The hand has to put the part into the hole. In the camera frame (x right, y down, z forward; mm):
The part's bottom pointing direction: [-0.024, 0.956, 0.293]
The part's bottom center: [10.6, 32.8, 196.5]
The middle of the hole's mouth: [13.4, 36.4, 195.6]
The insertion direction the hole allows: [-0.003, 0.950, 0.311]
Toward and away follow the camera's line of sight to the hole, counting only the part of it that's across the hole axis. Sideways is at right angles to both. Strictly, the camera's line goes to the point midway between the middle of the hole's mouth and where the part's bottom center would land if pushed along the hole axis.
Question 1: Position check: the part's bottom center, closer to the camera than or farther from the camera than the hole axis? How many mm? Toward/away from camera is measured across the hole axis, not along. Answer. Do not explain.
farther, 2 mm
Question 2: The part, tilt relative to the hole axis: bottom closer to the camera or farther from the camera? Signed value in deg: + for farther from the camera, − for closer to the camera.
-1
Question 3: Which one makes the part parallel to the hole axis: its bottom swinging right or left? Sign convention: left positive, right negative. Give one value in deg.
-1
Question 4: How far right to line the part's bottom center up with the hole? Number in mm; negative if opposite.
3
